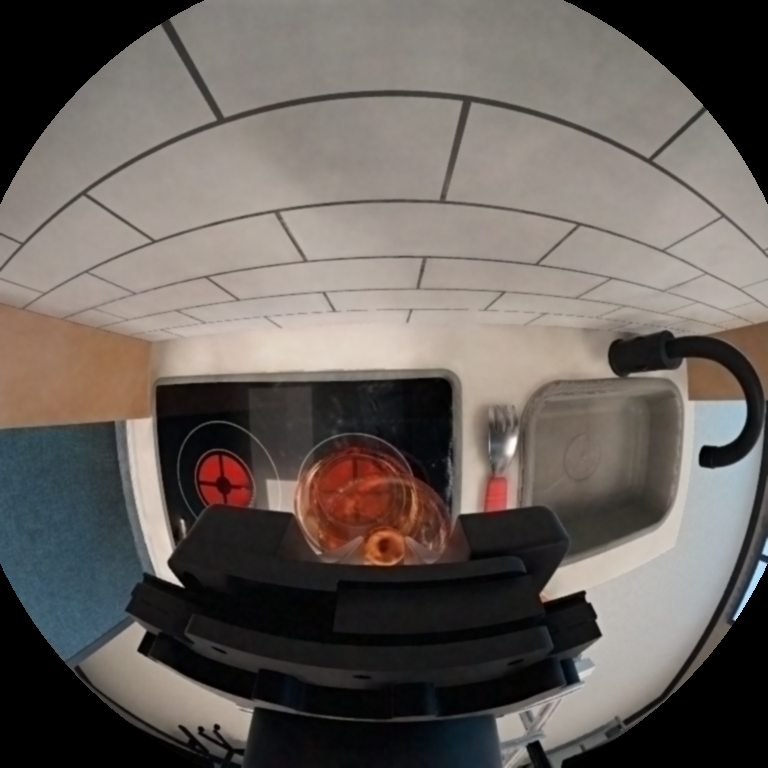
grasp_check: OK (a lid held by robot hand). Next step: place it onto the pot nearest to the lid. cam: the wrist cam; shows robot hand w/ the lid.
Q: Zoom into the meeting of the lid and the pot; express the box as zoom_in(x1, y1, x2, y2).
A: zoom_in(190, 330, 490, 630)
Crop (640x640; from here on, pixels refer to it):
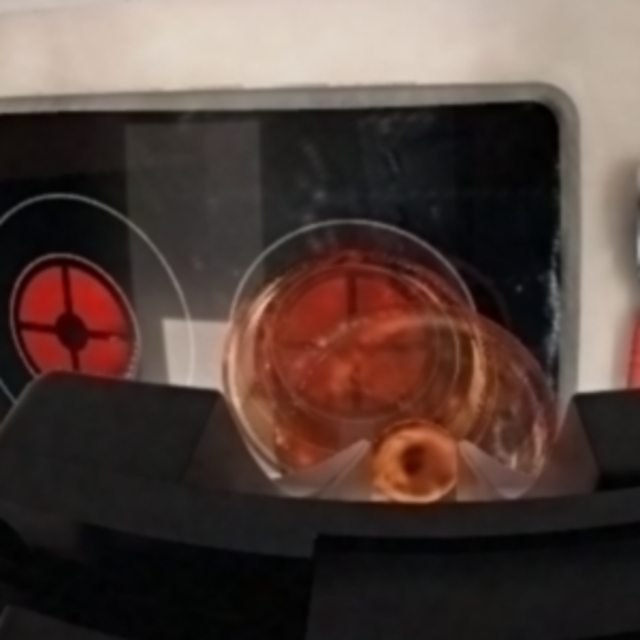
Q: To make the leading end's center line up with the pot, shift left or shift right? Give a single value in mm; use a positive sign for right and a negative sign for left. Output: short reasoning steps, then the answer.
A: Leading end at (415, 439), pot at (357, 384)
Gap along the axis ≈ 19.3 mm
Pushed straight on, it lands at (415, 412)
Its miss has a component of 61.6 px right
Scale that way ≈ 3.16 px/mm
Offset = 61.6 / 3.16 = 19.5 mm
So: -19.5
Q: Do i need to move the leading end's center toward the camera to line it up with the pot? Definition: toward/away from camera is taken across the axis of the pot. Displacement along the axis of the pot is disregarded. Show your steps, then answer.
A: Leading end at (415, 439), pot at (357, 384)
Gap along the axis ≈ 19.3 mm
Pushed straight on, it lands at (415, 412)
Its miss has a component of 20.9 px away from the camera
Scale that way ≈ 2.79 px/mm
Offset = 20.9 / 2.79 = 7.5 mm
So: yes
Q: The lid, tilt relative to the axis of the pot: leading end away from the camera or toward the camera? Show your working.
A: If it were straight, the lid would be seen about 27° from end-on
It's seen about 16° from end-on
Its rear end leans 27 - 16 = 11° toward the camera, so its leading end points away from the camera
So: away
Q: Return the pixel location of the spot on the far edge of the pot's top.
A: (346, 494)
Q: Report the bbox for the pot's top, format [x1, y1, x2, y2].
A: [229, 255, 490, 495]
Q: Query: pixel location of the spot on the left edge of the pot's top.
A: (227, 364)
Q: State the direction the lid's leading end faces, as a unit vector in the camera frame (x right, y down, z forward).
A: [0.02, 0.24, 0.97]
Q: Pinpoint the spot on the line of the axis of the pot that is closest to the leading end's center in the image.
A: (351, 409)
